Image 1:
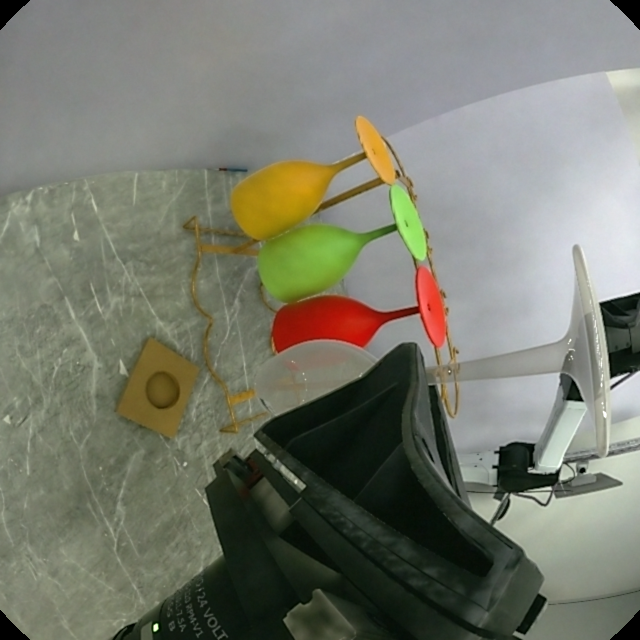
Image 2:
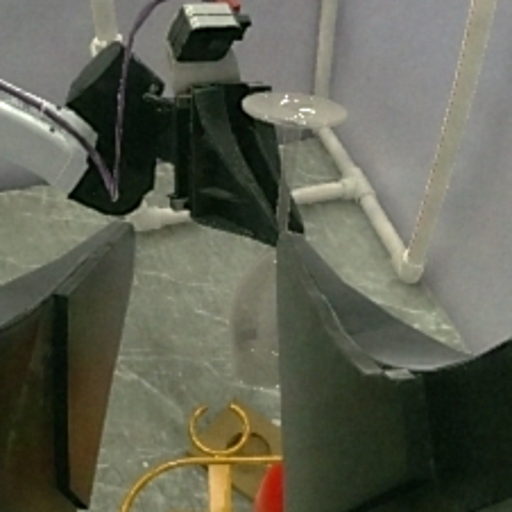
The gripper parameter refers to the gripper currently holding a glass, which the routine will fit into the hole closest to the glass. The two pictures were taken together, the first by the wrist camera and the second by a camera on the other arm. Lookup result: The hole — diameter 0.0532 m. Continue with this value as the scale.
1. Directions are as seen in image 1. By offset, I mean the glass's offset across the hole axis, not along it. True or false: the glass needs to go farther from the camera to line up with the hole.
False
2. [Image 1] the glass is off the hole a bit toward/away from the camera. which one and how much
away, 14.2 mm
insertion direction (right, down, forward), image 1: [-0.78, 0.19, 0.59]
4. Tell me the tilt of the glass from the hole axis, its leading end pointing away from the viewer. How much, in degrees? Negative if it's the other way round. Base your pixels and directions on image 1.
18
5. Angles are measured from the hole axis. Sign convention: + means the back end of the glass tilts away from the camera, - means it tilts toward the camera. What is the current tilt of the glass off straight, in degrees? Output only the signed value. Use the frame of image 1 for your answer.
-18
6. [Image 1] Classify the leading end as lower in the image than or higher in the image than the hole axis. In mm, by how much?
0.9 mm higher
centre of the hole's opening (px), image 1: (163, 390)
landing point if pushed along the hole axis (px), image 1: (172, 389)
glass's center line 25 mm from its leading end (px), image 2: (264, 346)
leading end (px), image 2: (260, 369)
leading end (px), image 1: (281, 386)
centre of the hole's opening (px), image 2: (247, 452)
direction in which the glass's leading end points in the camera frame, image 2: [-0.07, 0.90, 0.42]
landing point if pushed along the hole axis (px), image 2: (245, 463)
